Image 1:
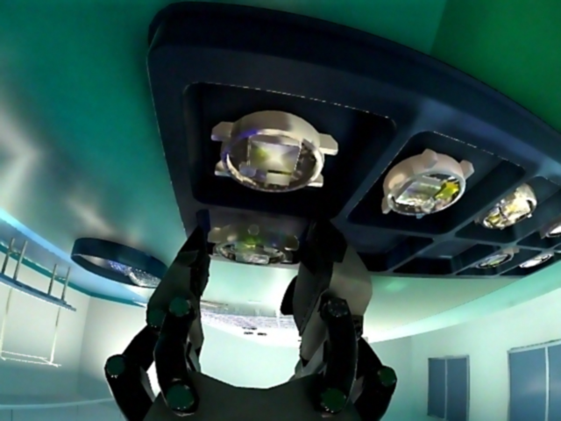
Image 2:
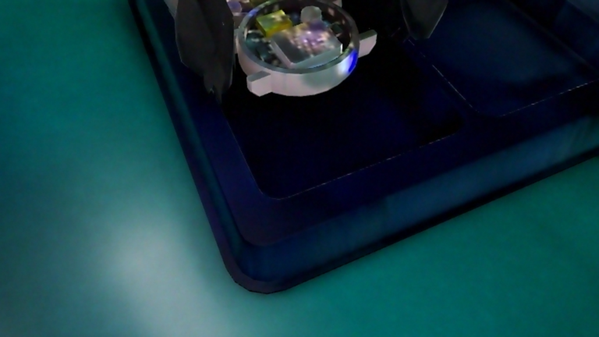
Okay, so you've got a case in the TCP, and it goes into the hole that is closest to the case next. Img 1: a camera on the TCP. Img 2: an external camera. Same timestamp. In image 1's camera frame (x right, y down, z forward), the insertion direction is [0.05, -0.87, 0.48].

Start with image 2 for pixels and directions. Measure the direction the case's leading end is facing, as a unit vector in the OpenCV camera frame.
[0.01, 0.57, 0.82]
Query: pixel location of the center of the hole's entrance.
(323, 87)
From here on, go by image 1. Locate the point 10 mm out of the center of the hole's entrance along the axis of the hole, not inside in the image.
(254, 259)
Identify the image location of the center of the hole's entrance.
(256, 242)
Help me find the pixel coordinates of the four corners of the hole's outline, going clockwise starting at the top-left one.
(195, 207), (328, 225), (297, 265), (204, 253)
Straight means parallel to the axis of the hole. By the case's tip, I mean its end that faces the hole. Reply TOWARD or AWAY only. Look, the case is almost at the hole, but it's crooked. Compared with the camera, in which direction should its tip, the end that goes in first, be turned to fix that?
AWAY
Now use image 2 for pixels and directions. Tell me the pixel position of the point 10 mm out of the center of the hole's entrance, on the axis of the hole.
(323, 62)
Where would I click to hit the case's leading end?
(298, 56)
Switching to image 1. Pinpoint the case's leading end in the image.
(254, 236)
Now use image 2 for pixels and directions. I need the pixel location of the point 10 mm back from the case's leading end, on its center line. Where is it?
(297, 30)
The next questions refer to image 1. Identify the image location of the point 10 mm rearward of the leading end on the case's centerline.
(252, 255)
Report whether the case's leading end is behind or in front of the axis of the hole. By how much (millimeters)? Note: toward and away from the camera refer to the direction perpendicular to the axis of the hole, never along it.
in front, 13.8 mm
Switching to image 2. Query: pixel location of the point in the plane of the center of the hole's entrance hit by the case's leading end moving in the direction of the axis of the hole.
(298, 62)
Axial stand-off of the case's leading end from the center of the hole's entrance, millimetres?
2.3 mm
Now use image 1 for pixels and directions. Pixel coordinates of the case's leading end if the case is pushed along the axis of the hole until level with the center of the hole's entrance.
(254, 232)
